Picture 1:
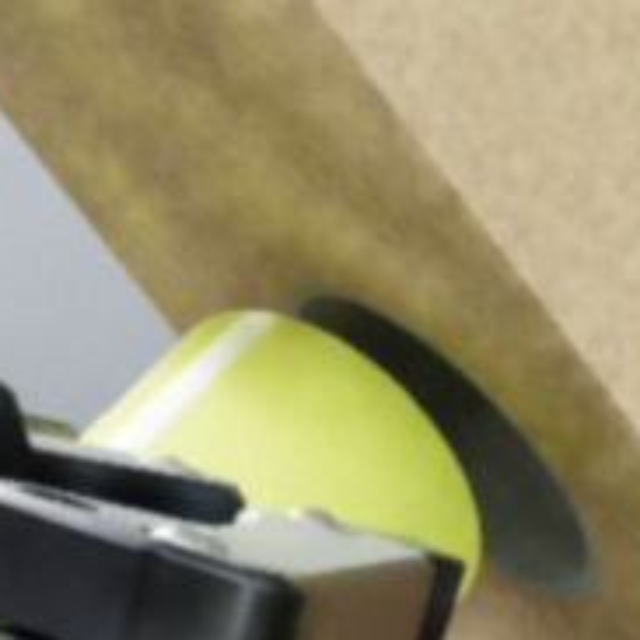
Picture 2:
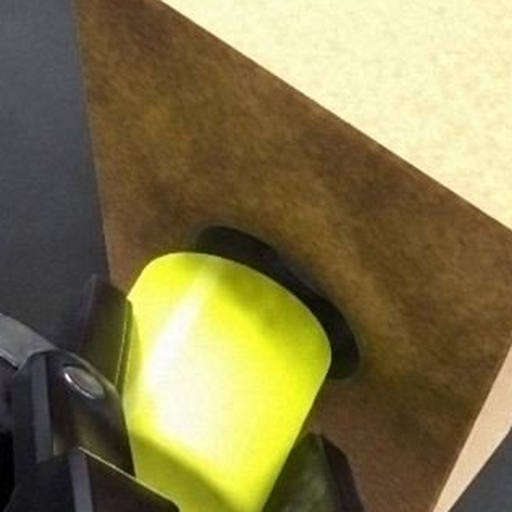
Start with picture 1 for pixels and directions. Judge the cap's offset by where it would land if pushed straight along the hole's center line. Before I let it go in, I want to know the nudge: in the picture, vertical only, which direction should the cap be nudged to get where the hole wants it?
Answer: Down
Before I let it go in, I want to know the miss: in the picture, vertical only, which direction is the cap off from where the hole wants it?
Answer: Up
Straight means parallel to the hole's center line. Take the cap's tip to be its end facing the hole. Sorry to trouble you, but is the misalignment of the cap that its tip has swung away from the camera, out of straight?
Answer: Yes
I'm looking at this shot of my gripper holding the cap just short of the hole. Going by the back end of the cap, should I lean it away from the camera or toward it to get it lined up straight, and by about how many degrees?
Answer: Away from the camera, 16°
